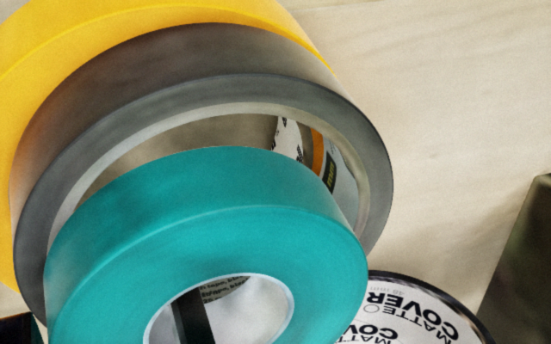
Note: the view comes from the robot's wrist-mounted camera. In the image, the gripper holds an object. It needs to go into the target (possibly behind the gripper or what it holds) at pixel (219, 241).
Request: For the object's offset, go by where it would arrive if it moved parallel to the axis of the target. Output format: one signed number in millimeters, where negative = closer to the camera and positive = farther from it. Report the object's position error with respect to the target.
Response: 3.5

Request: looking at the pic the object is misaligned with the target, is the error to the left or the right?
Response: to the left

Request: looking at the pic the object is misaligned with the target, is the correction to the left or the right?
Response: to the right

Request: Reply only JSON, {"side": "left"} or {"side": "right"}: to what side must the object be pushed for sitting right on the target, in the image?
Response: {"side": "right"}
